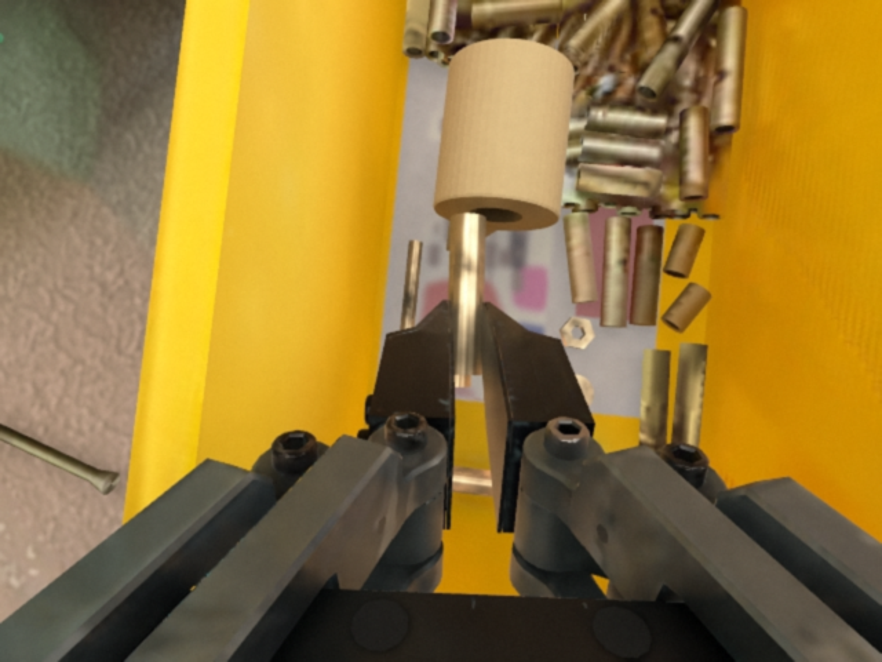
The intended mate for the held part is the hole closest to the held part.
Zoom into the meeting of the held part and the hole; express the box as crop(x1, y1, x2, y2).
crop(350, 160, 580, 390)
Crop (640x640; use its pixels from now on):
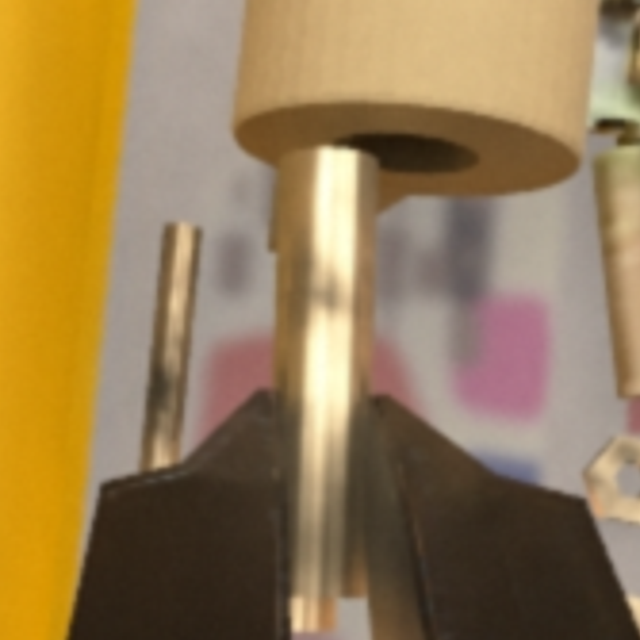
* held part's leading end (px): x=328, y=161
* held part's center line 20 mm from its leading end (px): x=322, y=394
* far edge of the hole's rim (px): x=401, y=172
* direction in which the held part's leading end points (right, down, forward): [0.03, -1.00, 0.06]
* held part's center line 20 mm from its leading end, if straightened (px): x=303, y=393
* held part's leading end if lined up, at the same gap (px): x=401, y=181
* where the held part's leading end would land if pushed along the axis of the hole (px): x=331, y=133
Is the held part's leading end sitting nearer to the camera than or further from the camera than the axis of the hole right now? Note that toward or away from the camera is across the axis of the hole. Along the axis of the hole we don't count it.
nearer
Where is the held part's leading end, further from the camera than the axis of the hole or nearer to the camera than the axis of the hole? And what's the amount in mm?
4.5 mm nearer
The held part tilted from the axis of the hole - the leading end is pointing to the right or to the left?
left
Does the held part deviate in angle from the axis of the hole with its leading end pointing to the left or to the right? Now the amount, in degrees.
5 deg left
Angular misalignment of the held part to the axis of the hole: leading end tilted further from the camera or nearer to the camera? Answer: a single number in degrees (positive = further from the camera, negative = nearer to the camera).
+1
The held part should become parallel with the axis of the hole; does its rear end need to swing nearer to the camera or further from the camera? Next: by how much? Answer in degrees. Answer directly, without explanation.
1 deg further
